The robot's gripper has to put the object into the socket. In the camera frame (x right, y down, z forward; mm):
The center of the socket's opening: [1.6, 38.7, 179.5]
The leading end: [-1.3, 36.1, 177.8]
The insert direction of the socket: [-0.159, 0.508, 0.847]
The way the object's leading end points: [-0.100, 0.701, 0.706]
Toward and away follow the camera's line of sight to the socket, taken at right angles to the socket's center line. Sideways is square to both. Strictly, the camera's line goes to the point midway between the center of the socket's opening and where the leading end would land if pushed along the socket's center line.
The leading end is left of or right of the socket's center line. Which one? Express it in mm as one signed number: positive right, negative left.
-4
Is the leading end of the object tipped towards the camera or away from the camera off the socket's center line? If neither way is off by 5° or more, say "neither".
Towards
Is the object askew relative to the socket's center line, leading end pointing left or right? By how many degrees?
8.6° right
